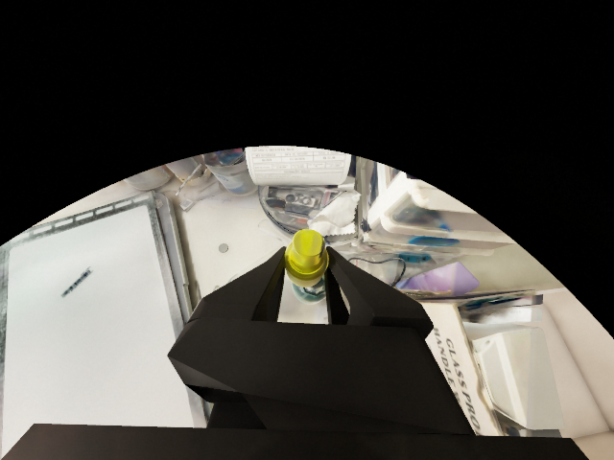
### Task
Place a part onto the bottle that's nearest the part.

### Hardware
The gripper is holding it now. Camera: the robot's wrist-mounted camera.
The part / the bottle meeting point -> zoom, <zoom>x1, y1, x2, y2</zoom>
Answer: <zoom>250, 220, 350, 320</zoom>
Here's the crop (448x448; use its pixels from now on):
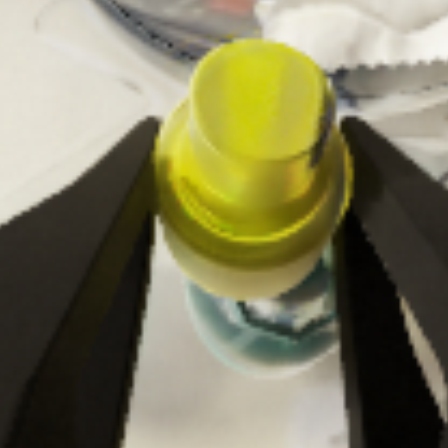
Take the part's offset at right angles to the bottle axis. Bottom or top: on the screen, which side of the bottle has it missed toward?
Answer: top
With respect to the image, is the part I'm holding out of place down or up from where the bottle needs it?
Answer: up
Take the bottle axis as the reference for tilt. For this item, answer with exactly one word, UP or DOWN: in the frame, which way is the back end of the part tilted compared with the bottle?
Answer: UP
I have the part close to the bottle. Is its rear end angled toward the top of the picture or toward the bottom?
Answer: Top
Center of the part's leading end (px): (244, 211)
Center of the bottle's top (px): (290, 267)
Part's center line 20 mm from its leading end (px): (250, 175)
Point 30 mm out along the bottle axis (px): (311, 246)
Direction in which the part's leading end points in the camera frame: [-0.05, 0.44, 0.90]
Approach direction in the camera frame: [-0.06, 0.35, 0.93]
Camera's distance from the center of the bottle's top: 14.8 cm
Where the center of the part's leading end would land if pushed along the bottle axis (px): (242, 219)
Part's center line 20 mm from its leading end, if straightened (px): (251, 189)
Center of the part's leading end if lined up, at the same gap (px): (295, 262)
